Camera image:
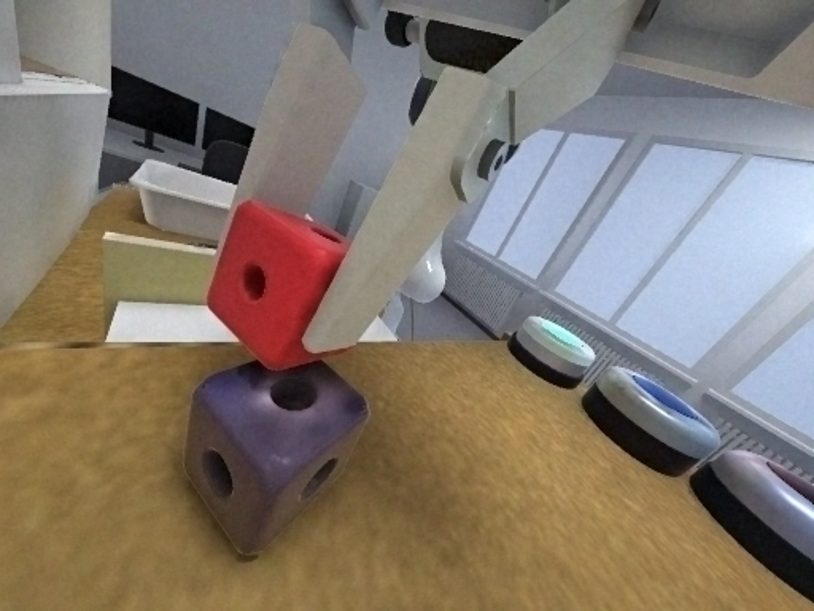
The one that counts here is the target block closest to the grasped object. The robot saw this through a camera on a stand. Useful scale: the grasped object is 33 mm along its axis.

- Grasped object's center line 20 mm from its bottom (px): (308, 276)
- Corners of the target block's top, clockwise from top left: (193, 377), (304, 341), (376, 403), (278, 479)
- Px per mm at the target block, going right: 3.9
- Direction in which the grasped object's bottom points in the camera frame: [-0.47, 0.85, 0.24]
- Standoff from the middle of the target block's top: 5 mm
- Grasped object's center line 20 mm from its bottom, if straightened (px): (300, 275)
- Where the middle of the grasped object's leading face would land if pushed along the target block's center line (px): (280, 344)

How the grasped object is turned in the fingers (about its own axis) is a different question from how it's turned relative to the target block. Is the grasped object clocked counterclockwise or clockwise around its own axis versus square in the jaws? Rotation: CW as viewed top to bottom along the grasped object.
Clockwise

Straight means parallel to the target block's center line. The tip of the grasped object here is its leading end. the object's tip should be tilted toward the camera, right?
no

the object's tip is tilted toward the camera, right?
yes

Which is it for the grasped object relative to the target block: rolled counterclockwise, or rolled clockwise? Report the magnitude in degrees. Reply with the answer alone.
1 degree clockwise

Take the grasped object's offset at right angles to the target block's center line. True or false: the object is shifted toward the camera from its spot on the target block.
False

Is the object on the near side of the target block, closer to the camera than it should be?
No
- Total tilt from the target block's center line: 8 degrees
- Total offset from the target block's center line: 20 mm
